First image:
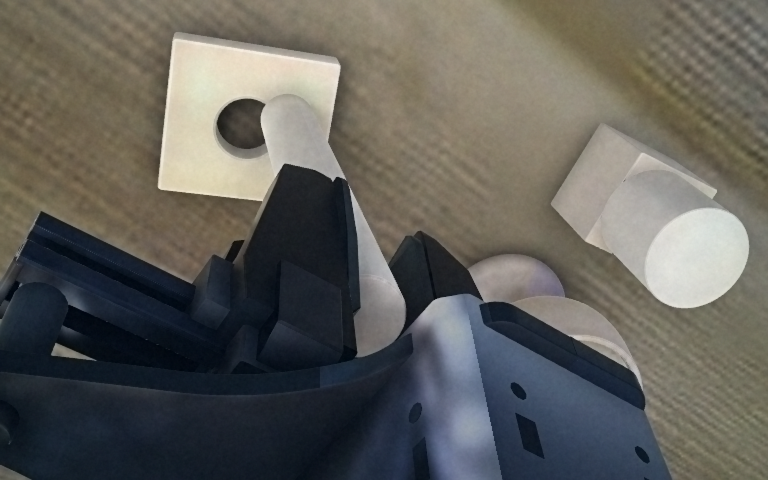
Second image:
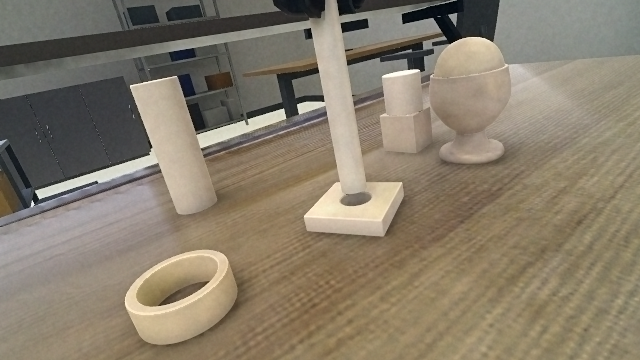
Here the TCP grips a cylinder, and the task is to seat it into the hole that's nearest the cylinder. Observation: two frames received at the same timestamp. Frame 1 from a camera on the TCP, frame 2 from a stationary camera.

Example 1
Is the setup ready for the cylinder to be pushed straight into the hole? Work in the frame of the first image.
Not yet. Shift the cylinder 11.3 mm left and 1.3 mm away from the camera. Then push it straight in.
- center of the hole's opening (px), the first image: (247, 129)
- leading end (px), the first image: (287, 119)
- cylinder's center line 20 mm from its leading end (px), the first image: (293, 140)
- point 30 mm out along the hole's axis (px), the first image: (250, 164)
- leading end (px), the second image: (354, 188)
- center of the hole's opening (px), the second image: (355, 198)
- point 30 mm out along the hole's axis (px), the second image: (347, 146)
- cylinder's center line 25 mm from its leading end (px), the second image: (347, 148)
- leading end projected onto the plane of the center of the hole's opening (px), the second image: (354, 190)
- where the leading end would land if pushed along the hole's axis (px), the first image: (287, 118)

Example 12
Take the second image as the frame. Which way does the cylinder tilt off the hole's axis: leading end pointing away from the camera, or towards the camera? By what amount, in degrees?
towards, 1°
